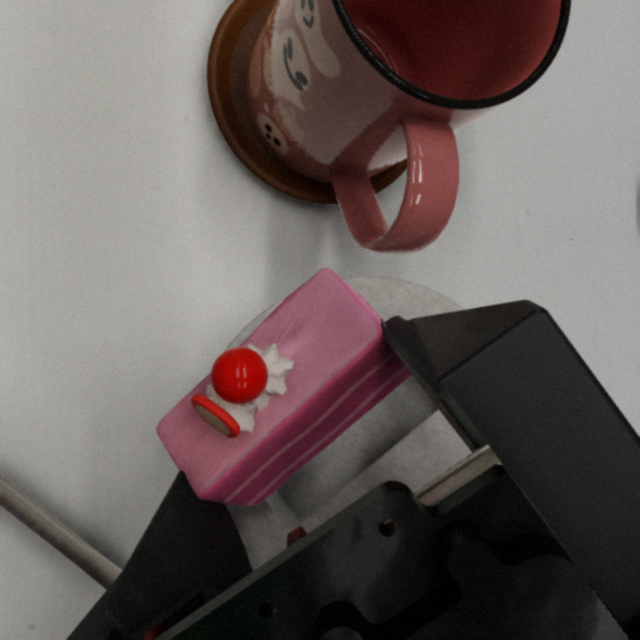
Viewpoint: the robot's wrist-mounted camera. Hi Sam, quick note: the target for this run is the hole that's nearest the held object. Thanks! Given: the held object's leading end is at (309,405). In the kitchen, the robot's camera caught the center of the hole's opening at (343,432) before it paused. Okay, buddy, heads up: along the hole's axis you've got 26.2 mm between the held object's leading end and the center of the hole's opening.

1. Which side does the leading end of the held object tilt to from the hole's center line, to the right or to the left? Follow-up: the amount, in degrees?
4° right
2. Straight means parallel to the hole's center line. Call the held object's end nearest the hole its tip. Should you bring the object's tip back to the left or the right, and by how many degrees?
The left, 4°
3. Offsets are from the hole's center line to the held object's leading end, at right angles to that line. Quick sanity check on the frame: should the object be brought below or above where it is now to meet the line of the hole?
Below
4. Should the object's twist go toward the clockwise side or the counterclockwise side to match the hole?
counterclockwise
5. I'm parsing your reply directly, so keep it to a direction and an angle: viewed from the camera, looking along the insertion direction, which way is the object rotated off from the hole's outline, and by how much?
clockwise 2°
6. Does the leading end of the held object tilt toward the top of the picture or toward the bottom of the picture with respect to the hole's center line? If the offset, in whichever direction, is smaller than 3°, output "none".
up
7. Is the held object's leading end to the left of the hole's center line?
yes
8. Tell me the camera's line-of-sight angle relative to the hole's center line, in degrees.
22
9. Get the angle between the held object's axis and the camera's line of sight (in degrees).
25
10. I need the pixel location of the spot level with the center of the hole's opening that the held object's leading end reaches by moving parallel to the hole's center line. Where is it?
(335,427)
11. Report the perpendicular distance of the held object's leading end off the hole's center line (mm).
3.2
